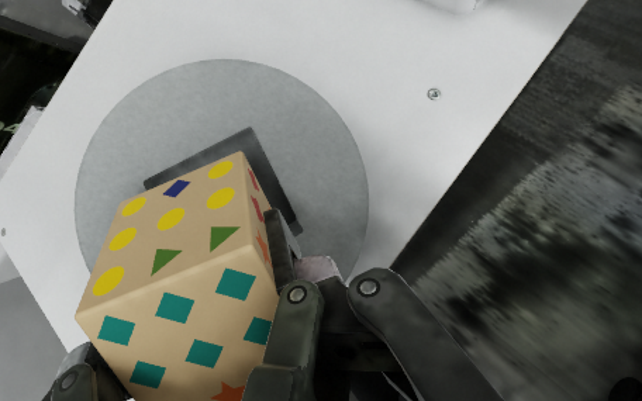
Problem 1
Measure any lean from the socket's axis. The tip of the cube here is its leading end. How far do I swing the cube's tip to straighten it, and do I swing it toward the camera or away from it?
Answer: 15°, away from the camera
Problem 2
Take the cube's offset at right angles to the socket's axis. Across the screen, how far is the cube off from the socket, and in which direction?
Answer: 8 mm to the left
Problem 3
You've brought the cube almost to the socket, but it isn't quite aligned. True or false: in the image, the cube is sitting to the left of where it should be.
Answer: True
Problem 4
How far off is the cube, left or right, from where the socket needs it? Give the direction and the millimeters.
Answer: 8 mm left
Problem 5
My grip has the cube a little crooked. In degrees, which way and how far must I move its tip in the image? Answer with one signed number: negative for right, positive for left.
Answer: 3°
